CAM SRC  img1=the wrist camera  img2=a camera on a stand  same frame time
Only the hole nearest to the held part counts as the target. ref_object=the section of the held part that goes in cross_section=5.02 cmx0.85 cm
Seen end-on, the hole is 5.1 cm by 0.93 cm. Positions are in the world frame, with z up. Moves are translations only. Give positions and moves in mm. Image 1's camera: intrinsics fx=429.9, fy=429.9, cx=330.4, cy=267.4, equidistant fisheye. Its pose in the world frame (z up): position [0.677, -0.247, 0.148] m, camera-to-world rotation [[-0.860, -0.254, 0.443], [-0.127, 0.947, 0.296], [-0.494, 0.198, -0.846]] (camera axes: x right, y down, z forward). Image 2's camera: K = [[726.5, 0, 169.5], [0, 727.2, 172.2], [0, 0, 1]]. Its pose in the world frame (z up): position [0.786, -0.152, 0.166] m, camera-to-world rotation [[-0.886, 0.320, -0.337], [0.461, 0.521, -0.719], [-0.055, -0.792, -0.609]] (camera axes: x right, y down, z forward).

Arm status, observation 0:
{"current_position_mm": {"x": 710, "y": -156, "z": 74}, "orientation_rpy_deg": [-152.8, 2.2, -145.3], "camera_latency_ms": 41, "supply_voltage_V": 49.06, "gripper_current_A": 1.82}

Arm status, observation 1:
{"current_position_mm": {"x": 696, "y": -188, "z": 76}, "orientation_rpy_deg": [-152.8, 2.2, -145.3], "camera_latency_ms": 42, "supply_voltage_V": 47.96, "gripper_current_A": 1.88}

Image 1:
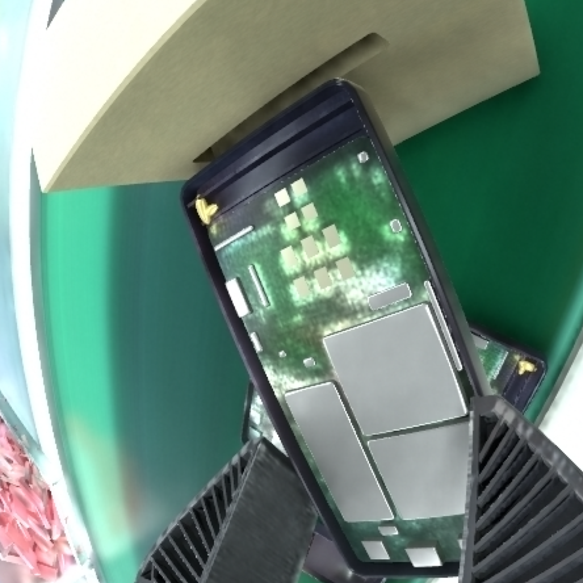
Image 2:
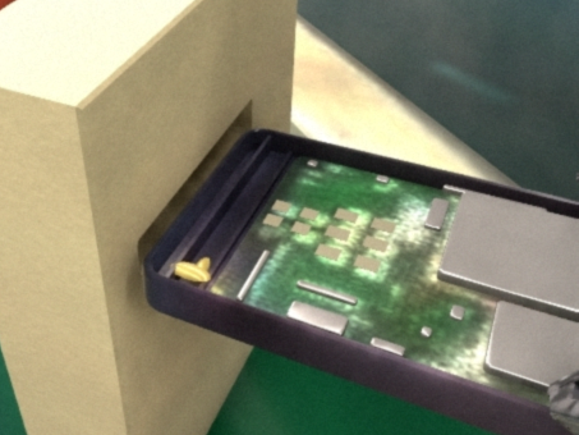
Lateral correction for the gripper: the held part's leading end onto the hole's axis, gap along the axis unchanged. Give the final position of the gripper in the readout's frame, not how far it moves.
{"x": 689, "y": -193, "z": 75}

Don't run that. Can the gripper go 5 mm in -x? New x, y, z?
{"x": 691, "y": -188, "z": 76}

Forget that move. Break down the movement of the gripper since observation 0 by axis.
{"x": -14, "y": -32, "z": 2}
